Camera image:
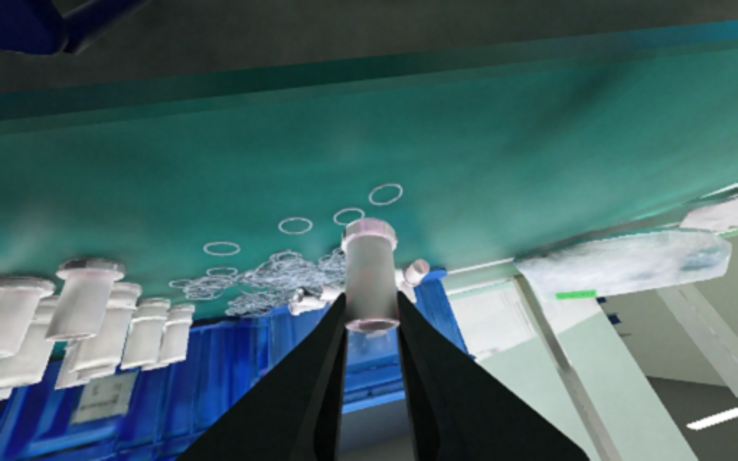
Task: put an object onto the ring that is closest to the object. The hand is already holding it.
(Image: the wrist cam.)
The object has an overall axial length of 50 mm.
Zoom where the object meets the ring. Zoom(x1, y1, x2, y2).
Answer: zoom(230, 70, 480, 320)
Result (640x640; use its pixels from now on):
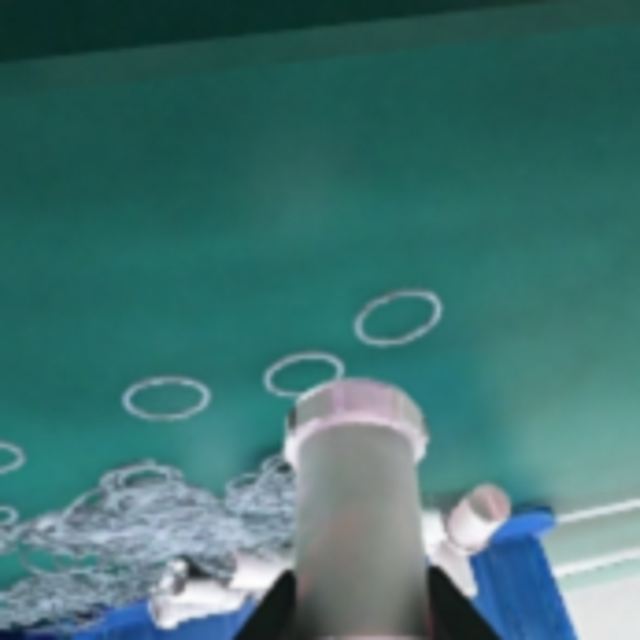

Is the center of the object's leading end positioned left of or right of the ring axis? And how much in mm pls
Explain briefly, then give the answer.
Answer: Leading end at [353, 412], ring at [398, 320]
Gap along the axis ≈ 31.3 mm
Pushed straight on, it lands at [326, 299]
Its miss has a component of 63.7 px left
Scale that way ≈ 3.9 px/mm
Offset = 63.7 / 3.9 = 16.3 mm
=> left, 16.3 mm

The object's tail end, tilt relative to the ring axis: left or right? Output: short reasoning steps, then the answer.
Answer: Leading end at [353, 412]
30 mm back along its center line: [359, 542]
If it were straight, that would be at [385, 546]
The difference has a component of 22.2 px left
At about 5.12 px/mm, that's 22.2 / 5.12 = 4.3 mm
Its tail end leans asin(4.3 / 30) = 8° that way, so its leading end points right
=> left

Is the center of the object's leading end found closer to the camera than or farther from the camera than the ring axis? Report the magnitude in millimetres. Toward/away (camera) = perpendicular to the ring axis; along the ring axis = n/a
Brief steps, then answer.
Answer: Leading end at [353, 412], ring at [398, 320]
Gap along the axis ≈ 31.3 mm
Pushed straight on, it lands at [326, 299]
Its miss has a component of 39.7 px closer to the camera
Scale that way ≈ 2.24 px/mm
Offset = 39.7 / 2.24 = 17.7 mm
=> closer, 17.7 mm

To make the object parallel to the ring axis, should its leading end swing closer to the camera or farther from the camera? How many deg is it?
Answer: closer, 10 degrees
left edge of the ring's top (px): [354, 332]
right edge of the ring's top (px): [442, 308]
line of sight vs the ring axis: 57 degrees
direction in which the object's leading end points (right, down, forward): [-0.04, -0.83, 0.56]
